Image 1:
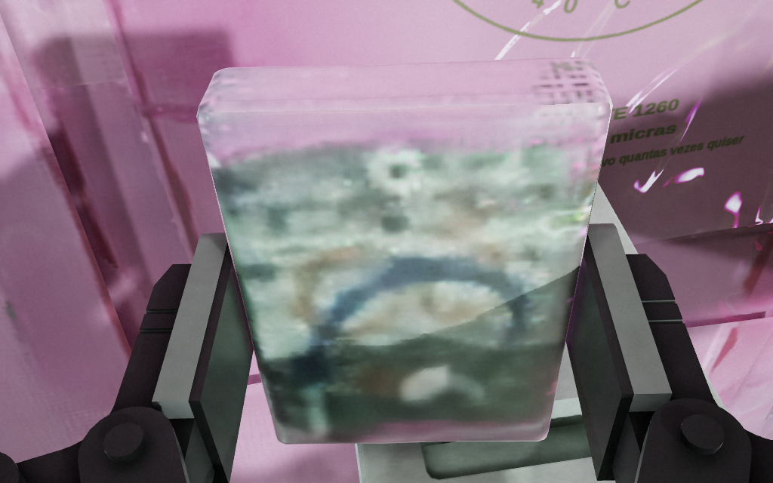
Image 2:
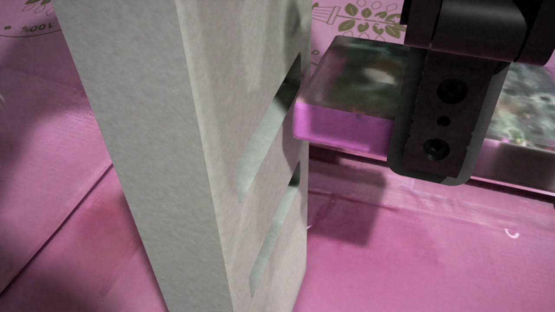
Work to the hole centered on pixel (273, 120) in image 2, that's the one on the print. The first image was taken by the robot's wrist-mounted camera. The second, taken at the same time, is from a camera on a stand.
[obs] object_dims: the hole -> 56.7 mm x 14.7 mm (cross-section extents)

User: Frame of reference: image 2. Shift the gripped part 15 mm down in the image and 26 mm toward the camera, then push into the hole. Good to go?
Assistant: No. Twist the gripped part 9° counterclockwise, as seen from its tail end. Then make that move, and guide it straight in.

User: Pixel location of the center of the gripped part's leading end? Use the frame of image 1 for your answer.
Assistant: (411, 419)

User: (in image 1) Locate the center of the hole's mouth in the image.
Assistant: (551, 430)

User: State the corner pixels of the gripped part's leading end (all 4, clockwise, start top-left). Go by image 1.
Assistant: (284, 395), (538, 390), (547, 444), (277, 448)

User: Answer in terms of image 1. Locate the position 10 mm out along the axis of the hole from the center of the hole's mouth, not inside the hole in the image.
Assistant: (557, 403)

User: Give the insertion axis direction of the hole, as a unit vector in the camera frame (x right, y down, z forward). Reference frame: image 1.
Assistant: [0.02, 0.73, 0.69]

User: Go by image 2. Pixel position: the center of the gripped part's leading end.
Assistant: (314, 80)

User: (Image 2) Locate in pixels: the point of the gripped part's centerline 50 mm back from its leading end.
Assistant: (467, 108)

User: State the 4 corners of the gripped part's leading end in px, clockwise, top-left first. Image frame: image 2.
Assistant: (333, 32), (330, 65), (289, 139), (291, 100)

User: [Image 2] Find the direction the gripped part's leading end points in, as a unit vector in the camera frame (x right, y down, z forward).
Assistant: [-0.95, -0.21, 0.23]

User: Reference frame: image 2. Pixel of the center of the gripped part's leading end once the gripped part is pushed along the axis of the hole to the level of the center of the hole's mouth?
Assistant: (301, 78)

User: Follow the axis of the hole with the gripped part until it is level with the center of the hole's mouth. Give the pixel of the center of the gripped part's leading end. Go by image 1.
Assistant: (411, 430)

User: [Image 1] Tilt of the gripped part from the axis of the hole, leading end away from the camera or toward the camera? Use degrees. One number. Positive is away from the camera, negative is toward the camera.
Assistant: -1

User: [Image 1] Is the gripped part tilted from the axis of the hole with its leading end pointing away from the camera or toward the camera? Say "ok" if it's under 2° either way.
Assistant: ok
